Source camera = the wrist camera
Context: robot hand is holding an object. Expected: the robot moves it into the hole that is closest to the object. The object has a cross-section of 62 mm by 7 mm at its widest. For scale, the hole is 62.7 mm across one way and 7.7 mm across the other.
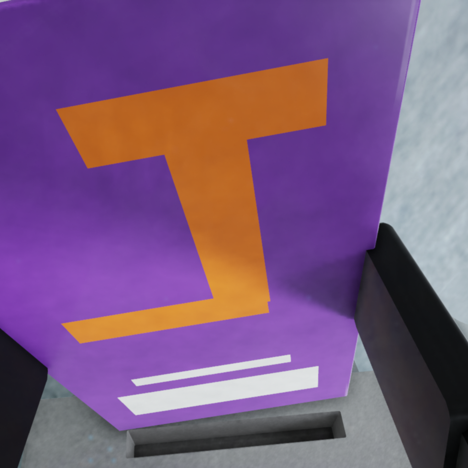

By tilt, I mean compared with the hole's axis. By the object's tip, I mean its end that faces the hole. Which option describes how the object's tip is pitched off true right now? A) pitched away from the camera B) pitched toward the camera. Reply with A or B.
A

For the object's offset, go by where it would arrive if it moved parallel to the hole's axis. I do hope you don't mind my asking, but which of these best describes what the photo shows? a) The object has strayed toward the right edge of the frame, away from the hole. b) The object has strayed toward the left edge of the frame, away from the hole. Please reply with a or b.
b

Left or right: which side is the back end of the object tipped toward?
Left

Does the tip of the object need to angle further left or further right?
Further left

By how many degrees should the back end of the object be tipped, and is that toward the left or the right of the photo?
8°, toward the right.

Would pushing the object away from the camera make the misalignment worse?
Yes

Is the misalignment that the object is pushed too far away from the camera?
Yes

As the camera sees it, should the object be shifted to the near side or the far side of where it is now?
the near side
